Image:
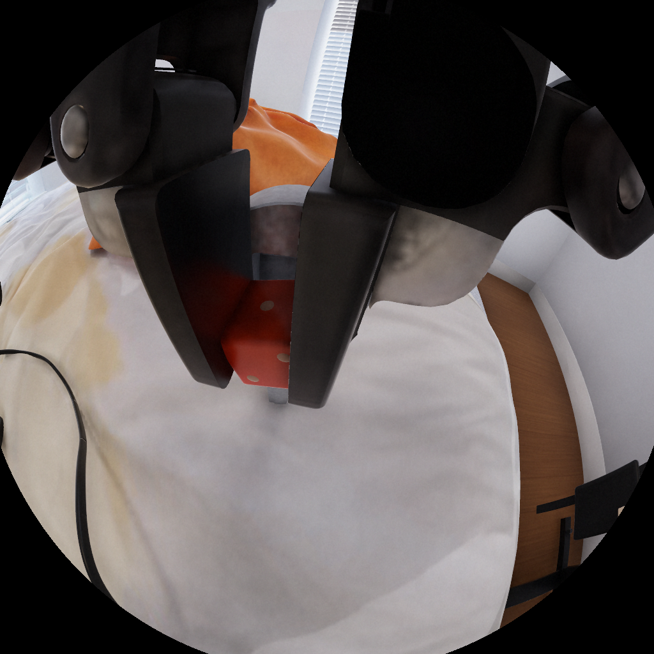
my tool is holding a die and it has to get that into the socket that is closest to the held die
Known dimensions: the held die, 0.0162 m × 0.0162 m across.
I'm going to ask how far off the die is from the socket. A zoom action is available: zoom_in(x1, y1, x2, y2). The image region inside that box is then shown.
zoom_in(210, 220, 380, 390)
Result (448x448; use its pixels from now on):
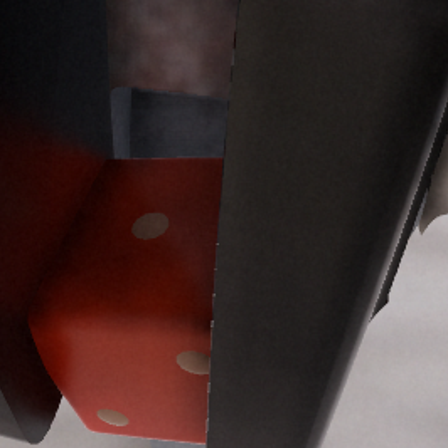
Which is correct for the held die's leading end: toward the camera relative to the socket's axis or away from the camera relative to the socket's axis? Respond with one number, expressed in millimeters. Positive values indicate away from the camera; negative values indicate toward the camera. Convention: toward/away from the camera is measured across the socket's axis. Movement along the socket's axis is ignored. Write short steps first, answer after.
Leading end at (198, 227), socket at (204, 178)
Gap along the axis ≈ 6.4 mm
Pushed straight in, it lands at (207, 178)
Its miss has a component of 1.0 px toward the camera
Scale that way ≈ 8.34 px/mm
Offset = 1.0 / 8.34 = 0.1 mm
=> -0.1
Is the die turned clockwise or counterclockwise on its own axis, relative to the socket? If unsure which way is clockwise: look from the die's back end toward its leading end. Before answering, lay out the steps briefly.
Across its leading end, its midline runs from (111, 226) to (294, 229)
Matched to the socket, that would run from (107, 208) to (292, 247)
So it's rolled about 15° counterclockwise
=> counterclockwise
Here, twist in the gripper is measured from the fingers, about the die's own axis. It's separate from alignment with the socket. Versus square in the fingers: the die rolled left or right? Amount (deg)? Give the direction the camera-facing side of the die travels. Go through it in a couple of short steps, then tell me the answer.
Across its leading end, its midline runs from (111, 226) to (294, 229)
Square in the fingers, that would run from (108, 212) to (293, 244)
So it's rolled about 12° left
=> left, 12°
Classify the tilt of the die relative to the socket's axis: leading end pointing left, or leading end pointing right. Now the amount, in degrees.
right, 6°
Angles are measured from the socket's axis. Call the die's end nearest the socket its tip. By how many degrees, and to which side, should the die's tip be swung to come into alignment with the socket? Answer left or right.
6 degrees, left
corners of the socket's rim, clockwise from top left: (108, 83), (322, 113), (284, 257), (110, 234)
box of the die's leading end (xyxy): [84, 150, 300, 293]
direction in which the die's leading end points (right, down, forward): [0.10, -0.75, 0.65]
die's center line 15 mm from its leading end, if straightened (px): (175, 381)
